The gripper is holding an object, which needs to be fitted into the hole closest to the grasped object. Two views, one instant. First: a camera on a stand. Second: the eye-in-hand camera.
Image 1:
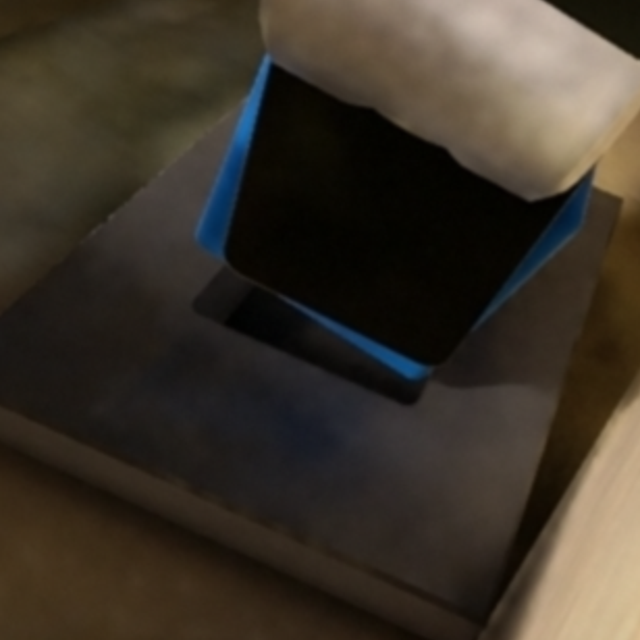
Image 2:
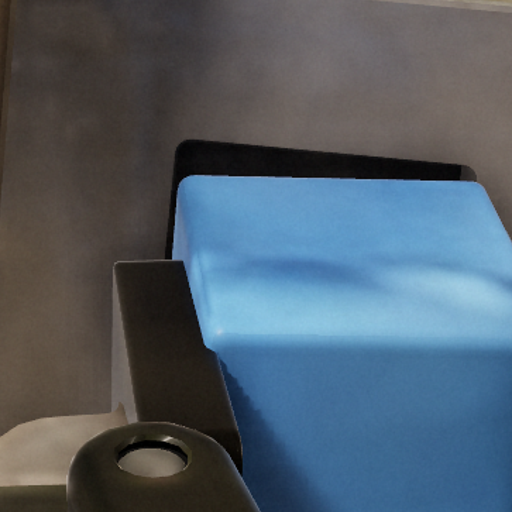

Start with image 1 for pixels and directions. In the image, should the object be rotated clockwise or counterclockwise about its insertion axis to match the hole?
clockwise

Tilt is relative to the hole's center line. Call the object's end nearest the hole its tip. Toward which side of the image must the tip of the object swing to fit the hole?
Right
